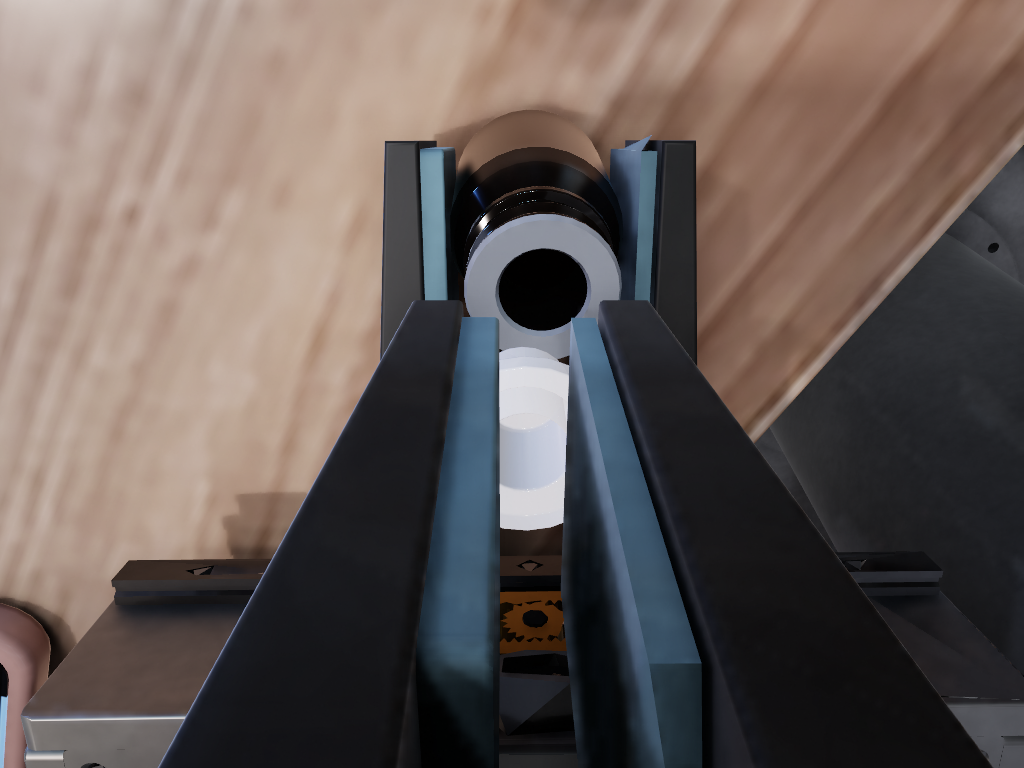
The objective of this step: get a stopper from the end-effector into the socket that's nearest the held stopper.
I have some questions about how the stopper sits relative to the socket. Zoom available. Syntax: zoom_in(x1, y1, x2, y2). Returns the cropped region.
zoom_in(350, 90, 730, 470)
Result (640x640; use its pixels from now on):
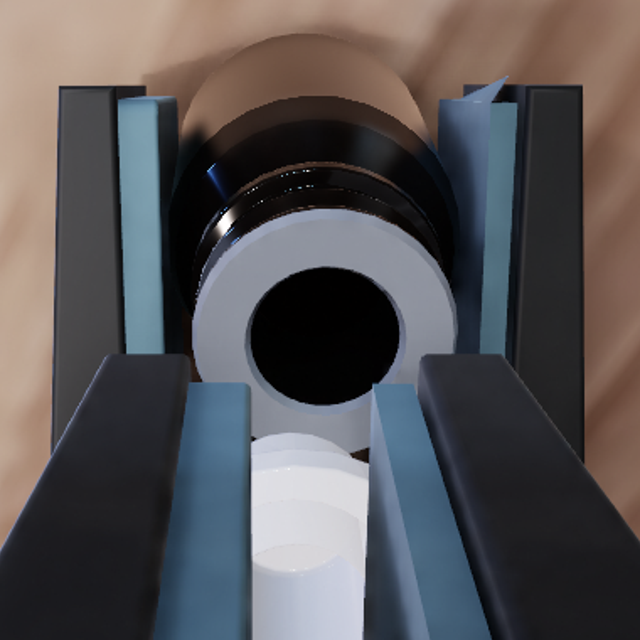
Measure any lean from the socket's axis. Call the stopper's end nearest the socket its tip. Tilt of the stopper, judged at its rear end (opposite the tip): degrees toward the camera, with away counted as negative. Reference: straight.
4°
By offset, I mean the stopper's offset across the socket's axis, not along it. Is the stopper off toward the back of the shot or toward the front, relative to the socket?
Toward the back
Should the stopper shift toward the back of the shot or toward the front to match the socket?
Toward the front
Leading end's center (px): (290, 506)
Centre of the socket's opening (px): (325, 343)
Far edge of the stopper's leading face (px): (298, 577)
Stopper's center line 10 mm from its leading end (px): (295, 589)
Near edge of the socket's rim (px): (319, 270)
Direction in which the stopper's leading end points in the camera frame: [-0.01, -0.44, 0.90]
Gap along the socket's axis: 17.6 mm
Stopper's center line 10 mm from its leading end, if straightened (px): (296, 600)
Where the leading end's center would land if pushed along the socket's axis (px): (283, 382)
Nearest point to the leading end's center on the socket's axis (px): (341, 462)
